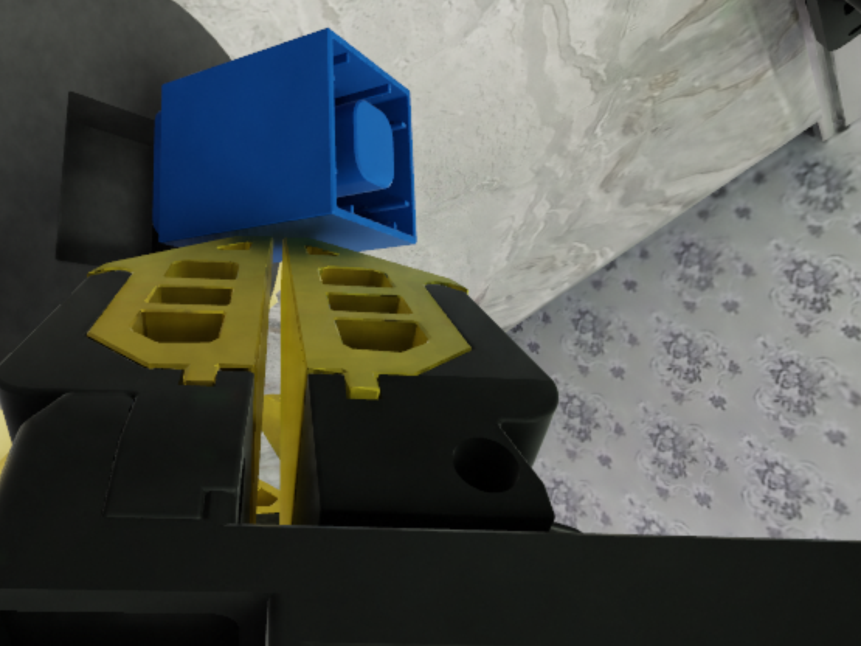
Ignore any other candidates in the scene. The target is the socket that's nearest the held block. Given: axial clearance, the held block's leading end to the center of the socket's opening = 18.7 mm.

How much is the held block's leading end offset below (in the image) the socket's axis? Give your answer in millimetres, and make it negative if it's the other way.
1.7
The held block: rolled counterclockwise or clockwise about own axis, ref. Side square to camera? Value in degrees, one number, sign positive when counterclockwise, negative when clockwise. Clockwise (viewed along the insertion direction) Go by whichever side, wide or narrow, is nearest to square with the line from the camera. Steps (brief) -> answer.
Across its leading end, its midline runs from (196, 245) to (197, 125)
Square to the camera, that would run from (211, 244) to (182, 122)
So it's rolled about 21° clockwise
Final answer: -21
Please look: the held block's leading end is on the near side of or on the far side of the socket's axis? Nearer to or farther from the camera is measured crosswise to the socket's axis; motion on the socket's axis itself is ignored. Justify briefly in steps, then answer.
Leading end at (197, 184), socket at (134, 191)
Gap along the axis ≈ 18.7 mm
Pushed straight in, it lands at (143, 196)
Its miss has a component of 7.9 px to the far side
Scale that way ≈ 3.5 px/mm
Offset = 7.9 / 3.5 = 2.3 mm
Final answer: far side
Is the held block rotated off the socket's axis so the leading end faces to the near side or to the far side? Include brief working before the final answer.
Leading end at (197, 184)
30 mm back along its center line: (316, 157)
If it were straight, that would be at (304, 159)
The difference has a component of 12.7 px to the far side
At about 3.31 px/mm, that's 12.7 / 3.31 = 3.8 mm
Its back end leans asin(3.8 / 30) = 7° that way, so its leading end points to the near side
Final answer: near side
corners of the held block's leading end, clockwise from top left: (153, 106), (236, 142), (236, 254), (150, 235)
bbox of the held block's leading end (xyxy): [150, 106, 236, 254]
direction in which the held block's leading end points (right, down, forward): [-0.82, 0.11, 0.56]
